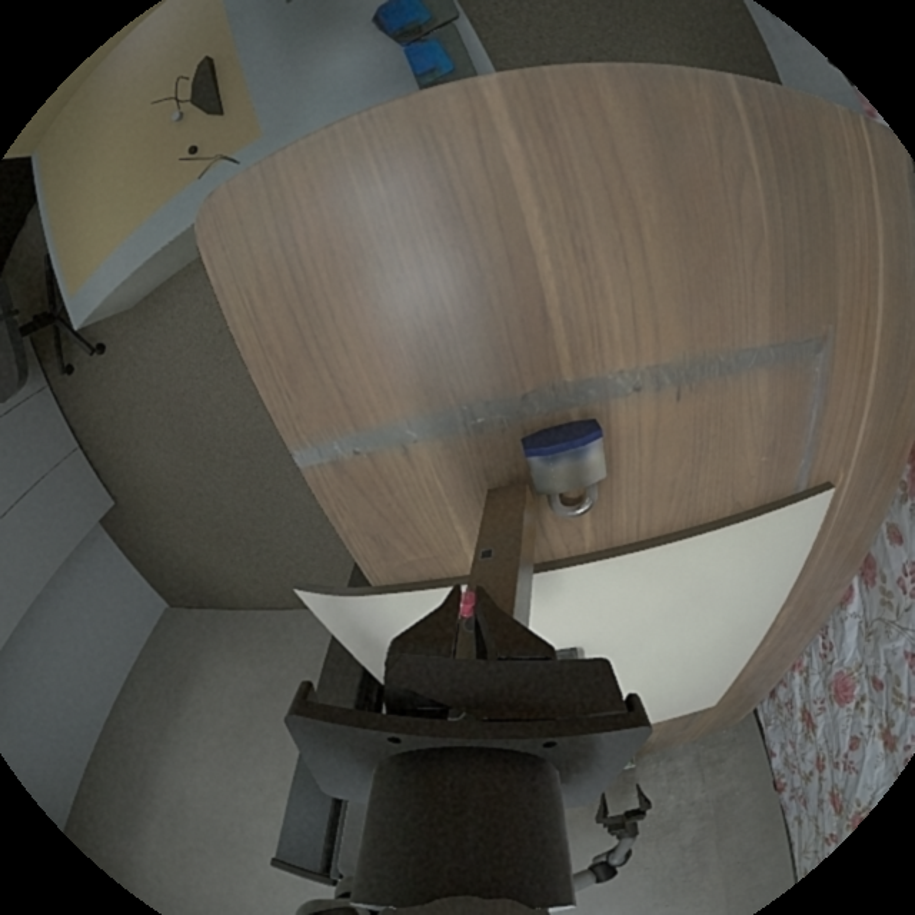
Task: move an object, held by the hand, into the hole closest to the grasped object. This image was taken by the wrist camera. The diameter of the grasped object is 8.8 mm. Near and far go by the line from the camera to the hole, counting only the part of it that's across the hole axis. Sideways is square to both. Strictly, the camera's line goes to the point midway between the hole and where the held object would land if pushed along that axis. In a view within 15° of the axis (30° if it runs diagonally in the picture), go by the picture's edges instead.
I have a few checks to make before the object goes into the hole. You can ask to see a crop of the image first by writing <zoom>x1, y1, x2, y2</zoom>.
<zoom>350, 550, 500, 700</zoom>
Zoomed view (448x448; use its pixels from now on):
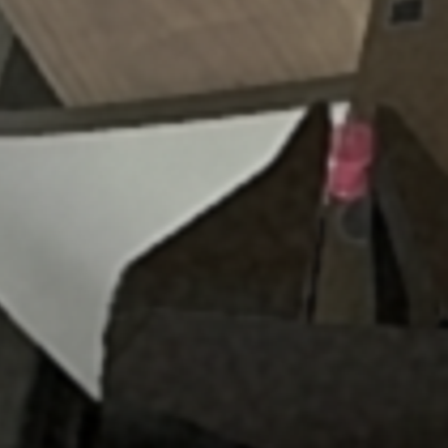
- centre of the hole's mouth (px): (366, 216)
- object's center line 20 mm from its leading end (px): (353, 118)
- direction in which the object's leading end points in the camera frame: [-0.04, 0.82, 0.57]
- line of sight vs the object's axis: 32 degrees
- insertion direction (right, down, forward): [0.37, 0.80, 0.48]
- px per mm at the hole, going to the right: 5.5
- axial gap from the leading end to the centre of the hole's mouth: 11 mm
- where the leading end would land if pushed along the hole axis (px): (367, 215)
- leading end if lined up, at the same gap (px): (344, 183)
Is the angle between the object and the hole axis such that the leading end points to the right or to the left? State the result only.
left
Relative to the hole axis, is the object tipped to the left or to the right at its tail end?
right
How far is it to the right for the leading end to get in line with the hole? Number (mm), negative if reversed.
0
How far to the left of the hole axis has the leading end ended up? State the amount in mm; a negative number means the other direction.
0
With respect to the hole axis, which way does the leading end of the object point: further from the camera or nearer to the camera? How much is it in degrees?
further, 15 degrees
